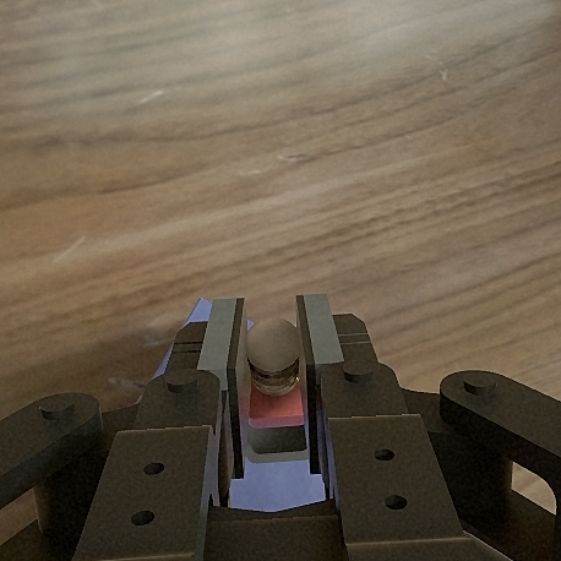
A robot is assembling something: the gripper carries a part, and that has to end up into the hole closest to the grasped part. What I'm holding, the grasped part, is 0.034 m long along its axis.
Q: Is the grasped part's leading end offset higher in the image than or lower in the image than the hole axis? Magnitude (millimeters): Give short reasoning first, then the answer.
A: Leading end at (276, 384), hole at (278, 410)
Gap along the axis ≈ 19.0 mm
Pushed straight in, it lands at (278, 403)
Its miss has a component of 6.8 px toward the top of the picture
Scale that way ≈ 3.56 px/mm
Offset = 6.8 / 3.56 = 1.9 mm
=> 1.9 mm higher
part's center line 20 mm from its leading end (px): (274, 361)
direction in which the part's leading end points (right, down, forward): [-0.01, 0.40, 0.92]
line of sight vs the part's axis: 15°
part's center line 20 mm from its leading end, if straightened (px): (273, 360)
